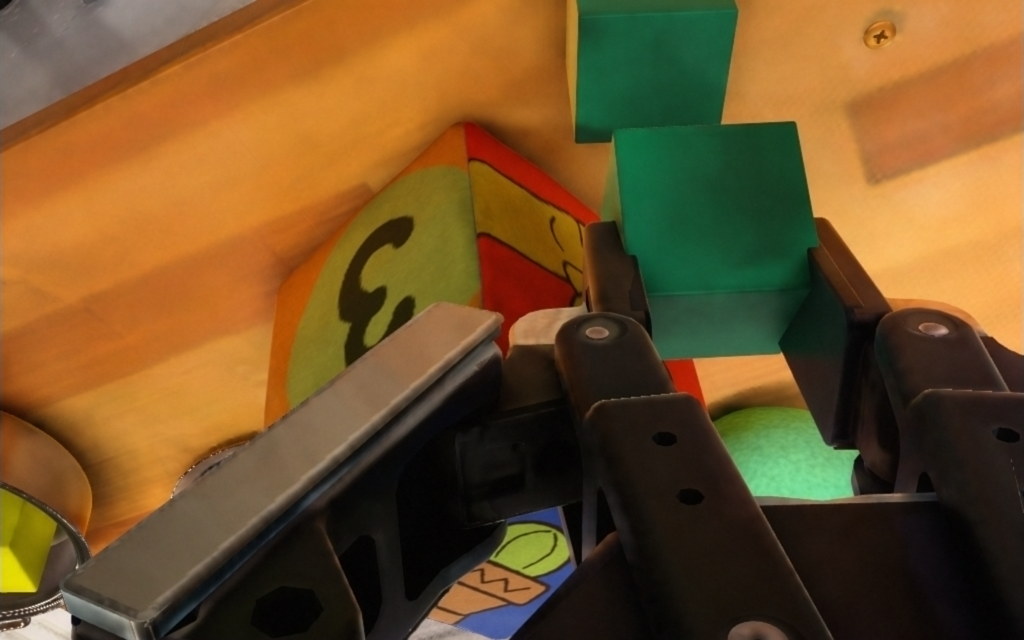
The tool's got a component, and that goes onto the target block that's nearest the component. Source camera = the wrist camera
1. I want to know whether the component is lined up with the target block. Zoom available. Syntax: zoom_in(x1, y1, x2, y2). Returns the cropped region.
zoom_in(450, 0, 960, 510)
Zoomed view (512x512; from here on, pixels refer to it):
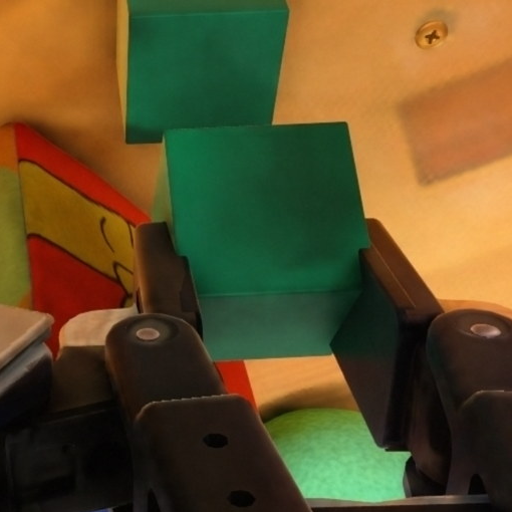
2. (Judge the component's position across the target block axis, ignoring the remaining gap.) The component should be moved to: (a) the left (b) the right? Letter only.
a
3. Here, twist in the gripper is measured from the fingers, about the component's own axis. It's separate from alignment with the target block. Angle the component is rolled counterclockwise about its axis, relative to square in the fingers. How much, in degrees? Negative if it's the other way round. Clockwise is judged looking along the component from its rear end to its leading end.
-0.8
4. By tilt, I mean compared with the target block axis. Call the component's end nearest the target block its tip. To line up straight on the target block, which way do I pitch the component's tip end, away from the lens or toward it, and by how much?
Away from the lens, 20.0°
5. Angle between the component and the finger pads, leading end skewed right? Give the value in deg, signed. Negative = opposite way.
-2.2
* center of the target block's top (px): [203, 81]
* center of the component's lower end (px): [241, 171]
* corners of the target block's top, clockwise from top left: [128, 15], [291, 8], [271, 141], [124, 146]
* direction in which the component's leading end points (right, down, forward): [-0.05, -0.93, 0.38]
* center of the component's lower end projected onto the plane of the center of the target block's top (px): [219, 76]
